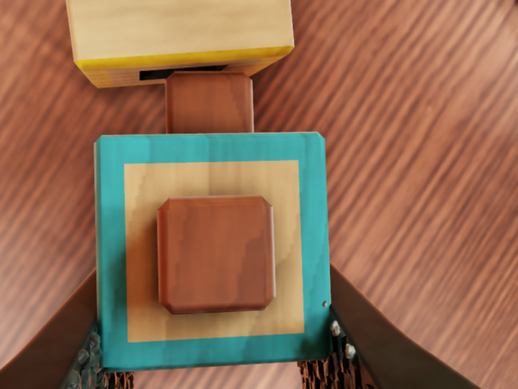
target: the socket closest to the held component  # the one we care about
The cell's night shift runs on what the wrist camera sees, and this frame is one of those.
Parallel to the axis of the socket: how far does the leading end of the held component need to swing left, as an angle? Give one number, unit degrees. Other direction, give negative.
5

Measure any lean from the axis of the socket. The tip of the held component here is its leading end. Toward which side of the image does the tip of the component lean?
Right

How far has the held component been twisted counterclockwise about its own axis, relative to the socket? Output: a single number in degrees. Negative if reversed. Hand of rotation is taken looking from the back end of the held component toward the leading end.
6

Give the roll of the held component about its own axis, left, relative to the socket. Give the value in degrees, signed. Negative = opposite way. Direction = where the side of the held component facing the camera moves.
6

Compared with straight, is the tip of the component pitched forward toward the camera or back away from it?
The tip is pitched back away from the camera.

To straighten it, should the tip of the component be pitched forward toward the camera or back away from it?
The tip should be pitched forward toward the camera.

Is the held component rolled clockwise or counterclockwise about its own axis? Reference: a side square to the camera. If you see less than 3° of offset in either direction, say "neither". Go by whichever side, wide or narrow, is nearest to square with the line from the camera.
neither
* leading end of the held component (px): x=208, y=79
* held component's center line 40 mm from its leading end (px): x=215, y=324
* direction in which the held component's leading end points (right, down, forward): [-0.03, -1.00, 0.04]
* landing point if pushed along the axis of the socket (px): x=207, y=69
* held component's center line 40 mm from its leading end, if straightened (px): x=233, y=313
